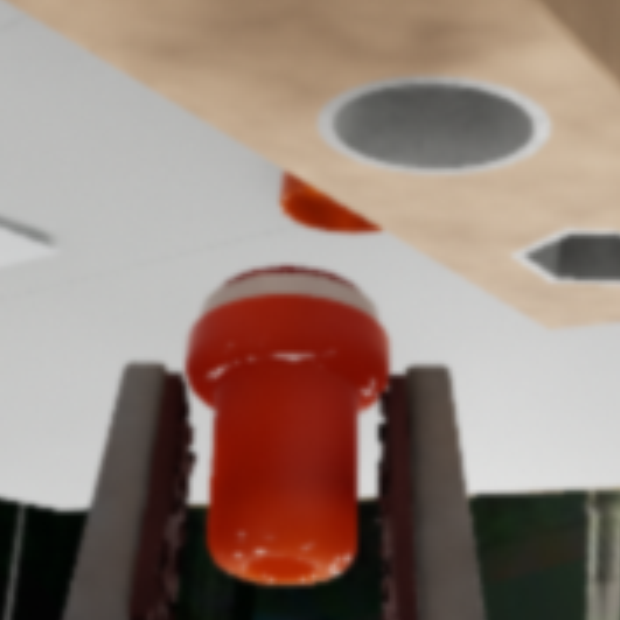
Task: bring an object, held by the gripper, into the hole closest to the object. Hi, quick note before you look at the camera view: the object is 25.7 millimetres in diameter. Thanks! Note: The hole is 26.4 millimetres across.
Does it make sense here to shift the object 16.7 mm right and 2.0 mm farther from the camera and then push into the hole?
No. Swing the object's tail end 4° left and 13° farther from the camera, pivoting on its leading end. Then make that move, and push it straight in.
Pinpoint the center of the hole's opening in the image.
[432, 129]
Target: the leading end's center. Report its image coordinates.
[289, 306]
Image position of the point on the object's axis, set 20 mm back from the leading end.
[284, 449]
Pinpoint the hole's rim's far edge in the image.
[424, 168]
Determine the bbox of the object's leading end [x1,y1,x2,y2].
[204, 262, 374, 346]
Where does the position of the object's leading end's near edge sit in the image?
[287, 262]
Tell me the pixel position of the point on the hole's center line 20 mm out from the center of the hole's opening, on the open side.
[421, 272]
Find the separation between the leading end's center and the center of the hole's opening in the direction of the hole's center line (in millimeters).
26.6
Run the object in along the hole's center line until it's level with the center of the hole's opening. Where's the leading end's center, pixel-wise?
[306, 116]
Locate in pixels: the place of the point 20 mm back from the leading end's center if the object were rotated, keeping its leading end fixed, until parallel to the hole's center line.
[275, 458]
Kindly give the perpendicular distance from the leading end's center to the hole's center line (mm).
16.8
